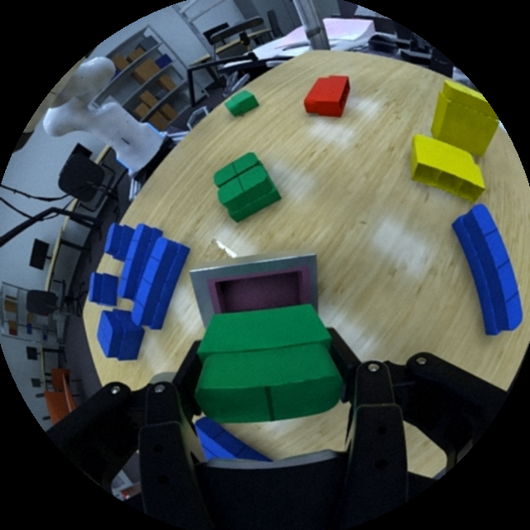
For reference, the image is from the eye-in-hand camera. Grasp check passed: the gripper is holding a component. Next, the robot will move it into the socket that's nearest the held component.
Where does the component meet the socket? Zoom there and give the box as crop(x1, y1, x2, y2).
crop(100, 160, 340, 400)
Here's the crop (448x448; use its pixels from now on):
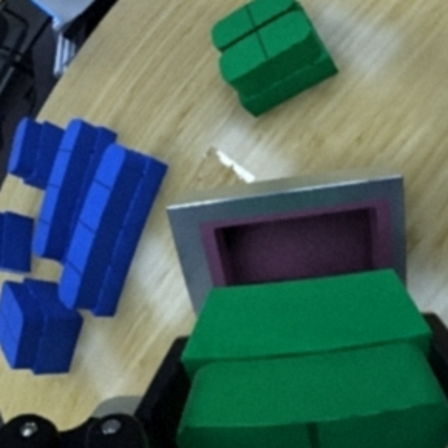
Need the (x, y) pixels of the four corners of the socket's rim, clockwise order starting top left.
(213, 228), (376, 206), (380, 279), (229, 299)
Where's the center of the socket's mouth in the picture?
(299, 255)
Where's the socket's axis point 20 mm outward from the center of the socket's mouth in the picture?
(301, 279)
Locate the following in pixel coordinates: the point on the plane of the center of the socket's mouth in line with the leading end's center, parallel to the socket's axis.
(303, 285)
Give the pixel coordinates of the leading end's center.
(306, 319)
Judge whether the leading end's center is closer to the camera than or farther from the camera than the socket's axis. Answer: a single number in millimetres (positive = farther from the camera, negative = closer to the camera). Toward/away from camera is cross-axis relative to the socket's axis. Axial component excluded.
13.5
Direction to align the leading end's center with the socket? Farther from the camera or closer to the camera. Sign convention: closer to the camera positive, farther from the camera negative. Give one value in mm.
13.5
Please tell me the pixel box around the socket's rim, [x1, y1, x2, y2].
[213, 206, 380, 299]
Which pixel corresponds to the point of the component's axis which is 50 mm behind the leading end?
(314, 431)
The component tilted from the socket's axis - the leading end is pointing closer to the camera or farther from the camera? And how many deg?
Farther, 1 deg
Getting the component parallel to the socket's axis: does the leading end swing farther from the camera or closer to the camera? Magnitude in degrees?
Closer, 1 deg
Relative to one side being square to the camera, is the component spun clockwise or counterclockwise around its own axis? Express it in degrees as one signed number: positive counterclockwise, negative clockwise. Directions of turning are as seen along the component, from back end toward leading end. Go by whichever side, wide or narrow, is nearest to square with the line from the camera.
2
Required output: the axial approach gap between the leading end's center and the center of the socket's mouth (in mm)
24.7 mm
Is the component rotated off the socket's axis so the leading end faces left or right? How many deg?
0 deg
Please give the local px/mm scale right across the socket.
2.5
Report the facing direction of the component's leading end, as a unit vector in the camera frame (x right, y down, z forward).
[-0.04, -0.23, 0.97]
